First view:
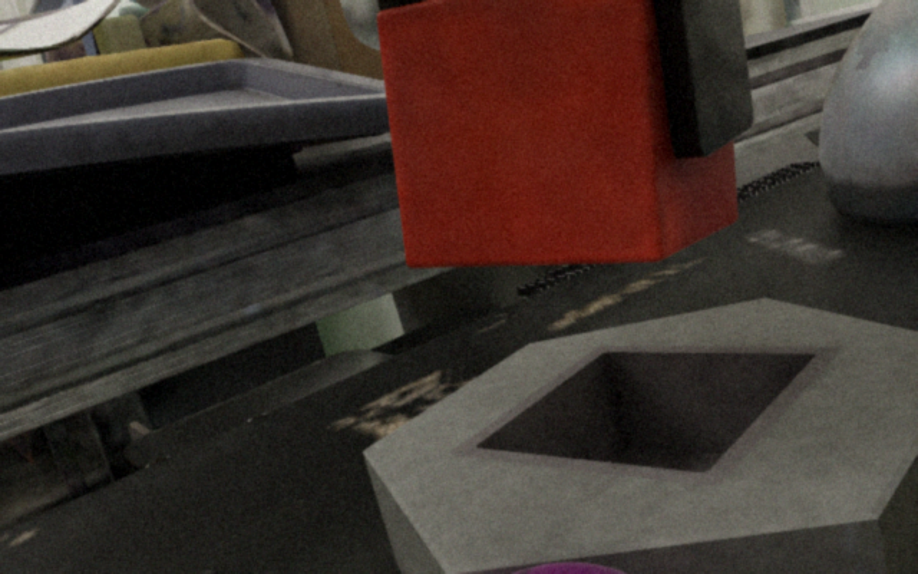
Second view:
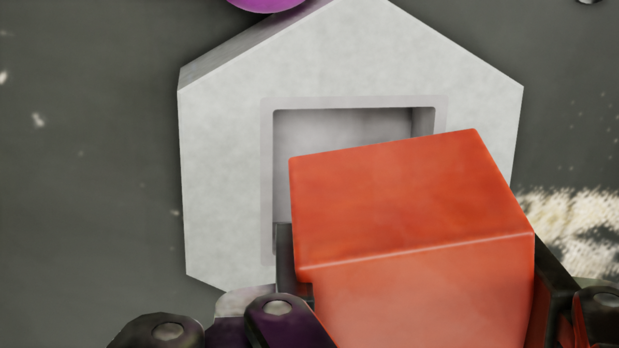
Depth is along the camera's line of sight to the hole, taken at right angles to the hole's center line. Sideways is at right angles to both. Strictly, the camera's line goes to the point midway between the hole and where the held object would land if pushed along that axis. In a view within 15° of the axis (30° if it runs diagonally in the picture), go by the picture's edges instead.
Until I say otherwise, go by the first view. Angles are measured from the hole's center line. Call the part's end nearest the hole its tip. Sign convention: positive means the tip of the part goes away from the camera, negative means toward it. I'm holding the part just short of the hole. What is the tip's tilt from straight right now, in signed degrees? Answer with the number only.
-4
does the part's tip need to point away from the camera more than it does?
yes
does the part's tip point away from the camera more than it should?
no
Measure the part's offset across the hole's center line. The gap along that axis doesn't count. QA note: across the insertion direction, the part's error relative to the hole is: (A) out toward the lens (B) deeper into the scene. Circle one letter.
A
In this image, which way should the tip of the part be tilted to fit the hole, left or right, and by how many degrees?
Right, 8 degrees
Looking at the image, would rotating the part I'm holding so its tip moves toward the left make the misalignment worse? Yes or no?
Yes
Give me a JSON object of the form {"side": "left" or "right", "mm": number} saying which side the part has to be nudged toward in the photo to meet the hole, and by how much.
{"side": "right", "mm": 5.4}
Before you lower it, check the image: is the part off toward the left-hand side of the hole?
Yes
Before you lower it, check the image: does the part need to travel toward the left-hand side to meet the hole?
No
